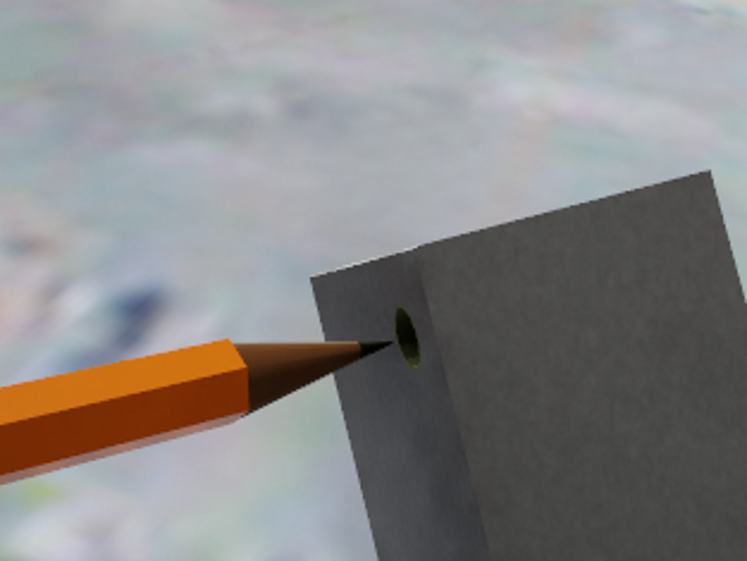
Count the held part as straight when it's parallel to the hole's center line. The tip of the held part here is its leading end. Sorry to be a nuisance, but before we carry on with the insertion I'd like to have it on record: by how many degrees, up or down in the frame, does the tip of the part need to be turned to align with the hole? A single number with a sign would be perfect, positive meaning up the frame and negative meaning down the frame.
+3°

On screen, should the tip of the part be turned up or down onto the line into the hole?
up

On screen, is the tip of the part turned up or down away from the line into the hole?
down

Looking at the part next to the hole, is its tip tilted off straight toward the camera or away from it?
Its tip is tilted off away from the camera.

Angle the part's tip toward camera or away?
toward

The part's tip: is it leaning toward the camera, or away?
away

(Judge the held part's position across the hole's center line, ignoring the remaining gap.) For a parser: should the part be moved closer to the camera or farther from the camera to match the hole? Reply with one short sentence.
It should be moved closer to the camera.

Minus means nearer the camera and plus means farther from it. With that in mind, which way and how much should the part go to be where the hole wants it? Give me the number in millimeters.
-4.6 mm
